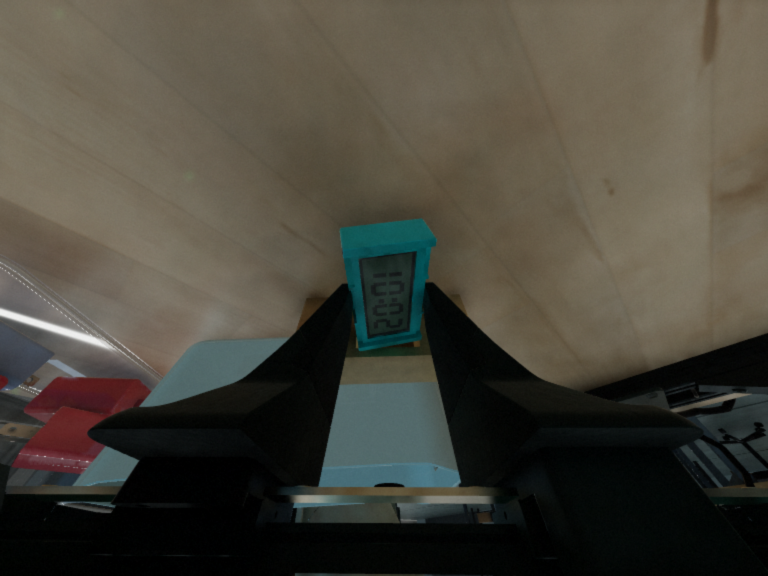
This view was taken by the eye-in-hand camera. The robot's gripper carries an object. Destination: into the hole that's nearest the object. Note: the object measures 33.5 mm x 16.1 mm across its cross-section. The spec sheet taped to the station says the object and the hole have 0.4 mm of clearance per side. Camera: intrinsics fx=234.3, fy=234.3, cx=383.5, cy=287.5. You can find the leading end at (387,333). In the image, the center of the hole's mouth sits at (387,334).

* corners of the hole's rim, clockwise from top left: (357,323), (416,322), (420,346), (355,348)
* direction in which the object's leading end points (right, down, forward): [0.02, 0.73, 0.68]
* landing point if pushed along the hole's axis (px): (387,335)
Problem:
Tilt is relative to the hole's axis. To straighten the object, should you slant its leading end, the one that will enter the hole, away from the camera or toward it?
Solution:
toward
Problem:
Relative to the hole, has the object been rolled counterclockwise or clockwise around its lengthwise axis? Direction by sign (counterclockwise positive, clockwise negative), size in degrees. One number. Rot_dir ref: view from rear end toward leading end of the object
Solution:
10
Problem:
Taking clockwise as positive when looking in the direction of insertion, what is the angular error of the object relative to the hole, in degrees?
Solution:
-10°
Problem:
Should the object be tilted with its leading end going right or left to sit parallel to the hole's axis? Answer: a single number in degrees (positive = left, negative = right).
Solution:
1
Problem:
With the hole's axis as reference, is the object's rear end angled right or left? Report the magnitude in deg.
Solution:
1° left
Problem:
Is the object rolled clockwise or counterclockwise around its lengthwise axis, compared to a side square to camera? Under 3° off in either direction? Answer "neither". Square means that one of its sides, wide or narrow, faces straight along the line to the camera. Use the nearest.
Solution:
counterclockwise
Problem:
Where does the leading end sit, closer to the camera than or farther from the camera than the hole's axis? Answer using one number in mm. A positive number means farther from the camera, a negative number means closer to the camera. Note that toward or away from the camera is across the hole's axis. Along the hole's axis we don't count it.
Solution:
-0.9
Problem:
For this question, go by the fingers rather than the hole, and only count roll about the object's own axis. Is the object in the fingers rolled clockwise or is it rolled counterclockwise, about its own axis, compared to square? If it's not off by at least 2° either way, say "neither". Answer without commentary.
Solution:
counterclockwise
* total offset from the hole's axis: 0.9 mm
